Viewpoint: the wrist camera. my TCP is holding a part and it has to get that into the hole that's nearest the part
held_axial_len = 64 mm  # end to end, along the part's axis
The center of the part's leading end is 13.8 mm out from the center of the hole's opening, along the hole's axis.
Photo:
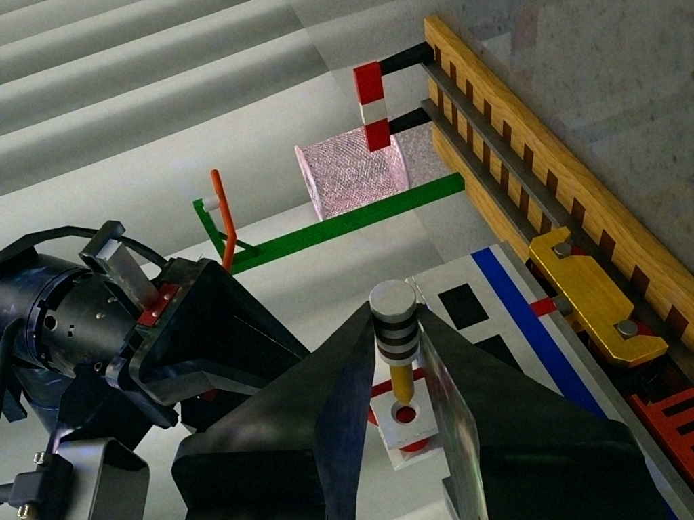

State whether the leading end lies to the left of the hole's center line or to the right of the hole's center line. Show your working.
Leading end at (405, 402), hole at (405, 411)
Gap along the axis ≈ 13.8 mm
Pushed straight in, it lands at (407, 417)
Its miss has a component of 1.6 px to the right
Scale that way ≈ 2.5 px/mm
Offset = 1.6 / 2.5 = 0.6 mm
Answer: Right
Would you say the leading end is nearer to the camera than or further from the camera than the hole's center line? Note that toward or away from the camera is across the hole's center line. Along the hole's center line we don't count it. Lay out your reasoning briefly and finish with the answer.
Leading end at (405, 402), hole at (405, 411)
Gap along the axis ≈ 13.8 mm
Pushed straight in, it lands at (407, 417)
Its miss has a component of 6.3 px nearer to the camera
Scale that way ≈ 2.35 px/mm
Offset = 6.3 / 2.35 = 2.7 mm
Answer: Nearer
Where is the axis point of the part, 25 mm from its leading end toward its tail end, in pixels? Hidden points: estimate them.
(400, 366)
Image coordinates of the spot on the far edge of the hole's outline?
(403, 400)
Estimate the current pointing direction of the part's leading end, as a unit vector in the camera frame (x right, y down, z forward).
[0.13, 0.68, 0.72]
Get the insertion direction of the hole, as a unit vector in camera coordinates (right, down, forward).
[0.15, 0.64, 0.76]
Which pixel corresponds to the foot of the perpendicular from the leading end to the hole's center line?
(402, 395)
